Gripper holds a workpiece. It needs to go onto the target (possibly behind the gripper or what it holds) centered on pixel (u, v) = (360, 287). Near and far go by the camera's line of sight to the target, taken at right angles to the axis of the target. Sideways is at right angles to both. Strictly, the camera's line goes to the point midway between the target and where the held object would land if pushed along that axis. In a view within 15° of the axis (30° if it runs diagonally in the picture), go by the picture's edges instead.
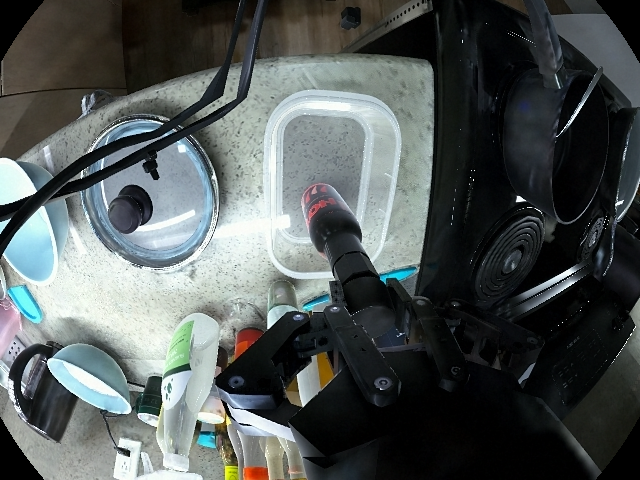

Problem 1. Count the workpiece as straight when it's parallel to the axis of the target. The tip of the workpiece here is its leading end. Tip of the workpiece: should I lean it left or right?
Left.
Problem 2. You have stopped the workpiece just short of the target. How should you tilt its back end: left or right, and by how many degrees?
Right, 7°
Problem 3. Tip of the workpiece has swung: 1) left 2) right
2
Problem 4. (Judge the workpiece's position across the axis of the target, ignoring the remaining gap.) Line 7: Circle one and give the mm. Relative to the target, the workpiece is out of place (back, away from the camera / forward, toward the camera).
Back, away from the camera, 4.7 mm
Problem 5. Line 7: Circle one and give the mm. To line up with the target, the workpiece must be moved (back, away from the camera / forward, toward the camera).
Forward, toward the camera, 4.7 mm
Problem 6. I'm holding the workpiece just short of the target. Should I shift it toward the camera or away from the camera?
I should shift it toward the camera.
